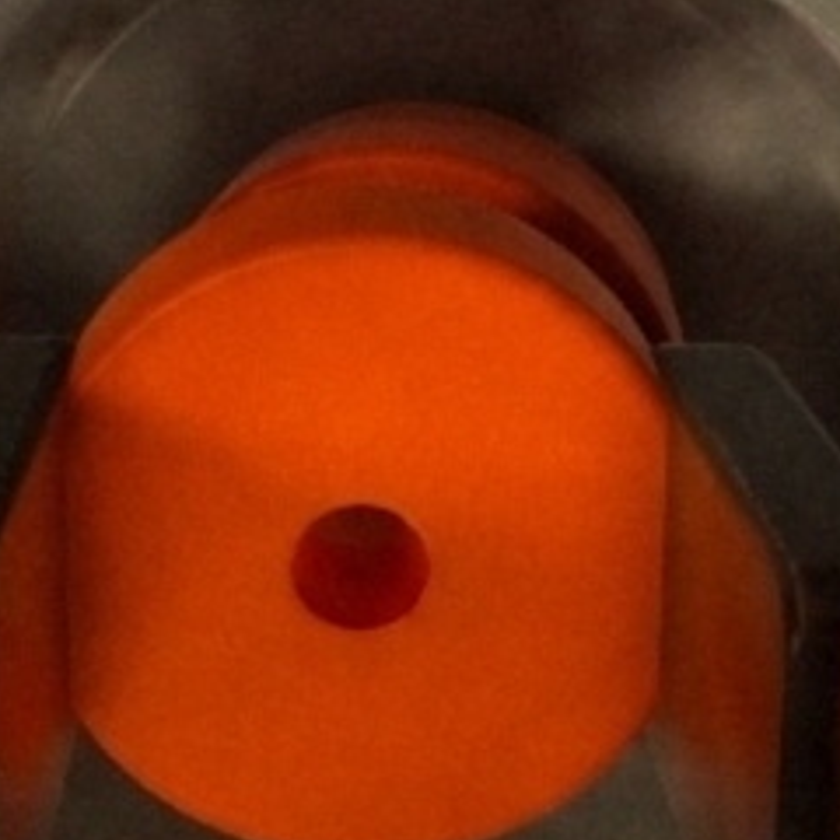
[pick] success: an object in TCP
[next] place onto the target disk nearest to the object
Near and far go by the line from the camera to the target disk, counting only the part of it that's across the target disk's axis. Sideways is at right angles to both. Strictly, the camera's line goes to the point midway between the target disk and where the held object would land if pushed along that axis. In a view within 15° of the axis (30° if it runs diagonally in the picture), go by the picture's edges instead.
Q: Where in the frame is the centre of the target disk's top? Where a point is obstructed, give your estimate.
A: [396, 429]
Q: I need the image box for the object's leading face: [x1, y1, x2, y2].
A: [44, 179, 678, 764]
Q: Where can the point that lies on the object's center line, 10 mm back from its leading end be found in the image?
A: [365, 562]
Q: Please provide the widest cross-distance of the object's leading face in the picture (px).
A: 636 px
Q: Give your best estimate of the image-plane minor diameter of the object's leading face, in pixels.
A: 586 px
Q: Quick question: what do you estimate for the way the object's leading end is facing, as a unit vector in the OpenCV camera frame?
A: [0.02, -0.22, 0.97]
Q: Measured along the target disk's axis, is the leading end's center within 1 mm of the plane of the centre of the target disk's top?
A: no
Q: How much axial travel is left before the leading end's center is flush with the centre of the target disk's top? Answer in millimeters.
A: 14.1 mm
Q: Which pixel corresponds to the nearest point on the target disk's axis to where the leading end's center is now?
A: [364, 508]
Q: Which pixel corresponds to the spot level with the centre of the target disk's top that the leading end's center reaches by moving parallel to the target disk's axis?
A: [393, 404]
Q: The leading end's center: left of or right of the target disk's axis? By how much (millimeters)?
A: left, 0.8 mm
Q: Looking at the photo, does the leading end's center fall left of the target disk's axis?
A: yes
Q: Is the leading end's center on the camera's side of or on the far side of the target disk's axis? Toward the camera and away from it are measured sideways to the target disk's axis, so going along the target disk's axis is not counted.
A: camera's side
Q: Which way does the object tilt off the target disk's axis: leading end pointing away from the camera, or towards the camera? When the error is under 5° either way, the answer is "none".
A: none
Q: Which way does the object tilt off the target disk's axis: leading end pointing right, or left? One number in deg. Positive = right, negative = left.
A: -11
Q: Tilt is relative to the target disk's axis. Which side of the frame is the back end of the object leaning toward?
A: Right
